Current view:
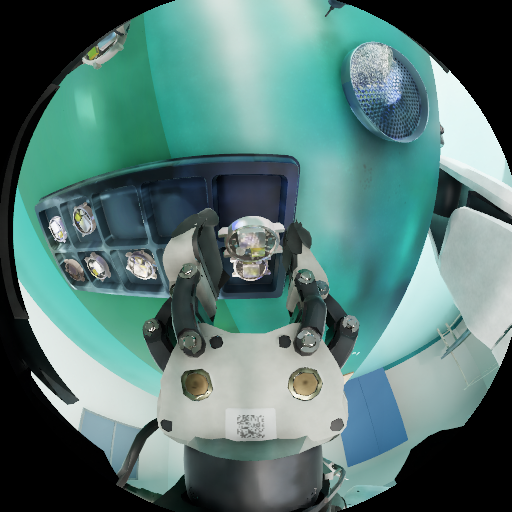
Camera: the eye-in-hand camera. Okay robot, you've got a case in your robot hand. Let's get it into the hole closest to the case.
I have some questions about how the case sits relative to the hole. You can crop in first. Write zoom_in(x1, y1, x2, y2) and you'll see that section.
zoom_in(190, 140, 320, 270)
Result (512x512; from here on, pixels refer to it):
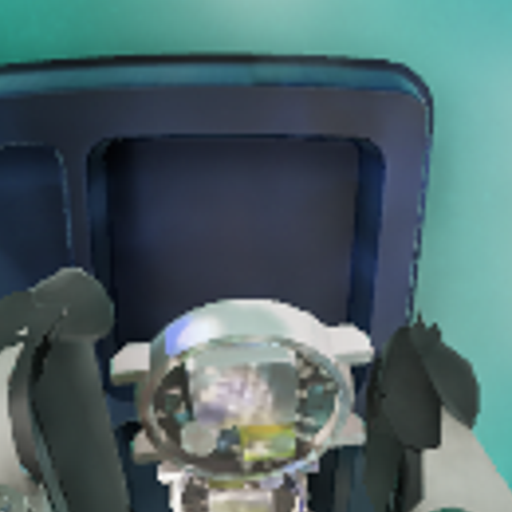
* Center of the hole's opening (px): (235, 277)
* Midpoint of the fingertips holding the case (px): (245, 359)
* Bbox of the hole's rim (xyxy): [86, 139, 385, 403]
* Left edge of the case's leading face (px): (141, 385)
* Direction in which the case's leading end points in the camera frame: [-0.07, -0.76, 0.65]
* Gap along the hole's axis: 36.9 mm
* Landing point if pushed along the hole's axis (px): (235, 297)

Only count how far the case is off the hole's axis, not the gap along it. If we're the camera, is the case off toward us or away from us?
away from us

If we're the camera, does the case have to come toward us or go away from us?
toward us

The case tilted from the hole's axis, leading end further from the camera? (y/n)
No

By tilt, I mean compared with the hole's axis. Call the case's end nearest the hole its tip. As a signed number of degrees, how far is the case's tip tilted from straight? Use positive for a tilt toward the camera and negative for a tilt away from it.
+15°
